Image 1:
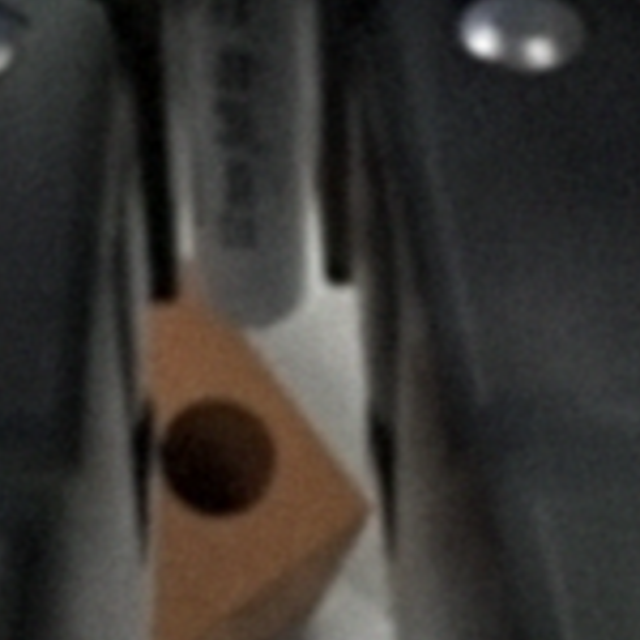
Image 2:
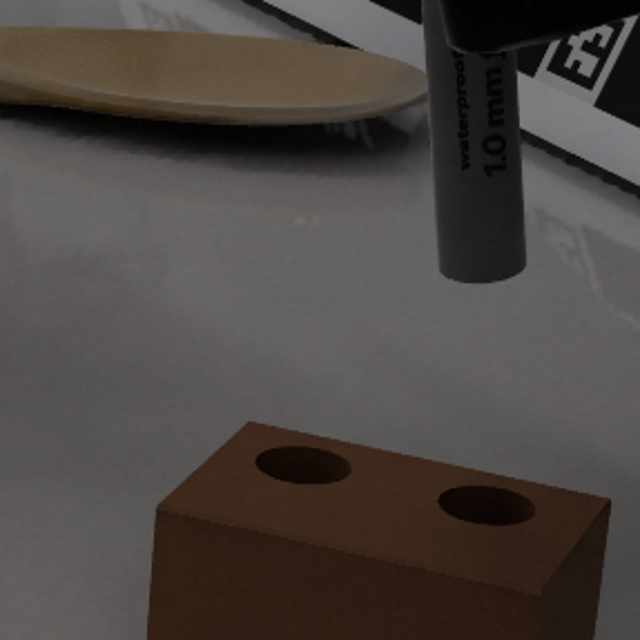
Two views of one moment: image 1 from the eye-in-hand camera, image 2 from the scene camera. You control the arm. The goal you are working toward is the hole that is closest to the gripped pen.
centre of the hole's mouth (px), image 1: [218, 456]
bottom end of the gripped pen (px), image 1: [251, 273]
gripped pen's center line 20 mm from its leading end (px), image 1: [247, 154]
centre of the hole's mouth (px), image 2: [487, 505]
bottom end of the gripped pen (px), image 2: [482, 264]
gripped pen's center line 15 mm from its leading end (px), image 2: [476, 152]
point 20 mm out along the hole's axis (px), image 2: [503, 358]
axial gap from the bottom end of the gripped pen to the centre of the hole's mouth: 31.3 mm
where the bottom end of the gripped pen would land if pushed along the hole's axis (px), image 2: [456, 496]
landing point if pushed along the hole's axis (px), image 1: [200, 419]

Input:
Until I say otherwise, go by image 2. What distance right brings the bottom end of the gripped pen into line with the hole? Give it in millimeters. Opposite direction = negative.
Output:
3.9

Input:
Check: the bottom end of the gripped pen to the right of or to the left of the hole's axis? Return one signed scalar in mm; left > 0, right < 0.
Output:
3.9

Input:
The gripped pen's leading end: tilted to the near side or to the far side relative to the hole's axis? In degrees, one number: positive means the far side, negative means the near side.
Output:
7

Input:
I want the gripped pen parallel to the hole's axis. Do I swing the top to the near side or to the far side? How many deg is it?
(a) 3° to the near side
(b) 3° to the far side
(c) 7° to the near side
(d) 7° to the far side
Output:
d

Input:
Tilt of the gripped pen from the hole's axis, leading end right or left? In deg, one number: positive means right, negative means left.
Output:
9

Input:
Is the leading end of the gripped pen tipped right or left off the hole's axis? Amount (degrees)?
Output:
9° right

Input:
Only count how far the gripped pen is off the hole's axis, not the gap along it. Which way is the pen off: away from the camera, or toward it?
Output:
away
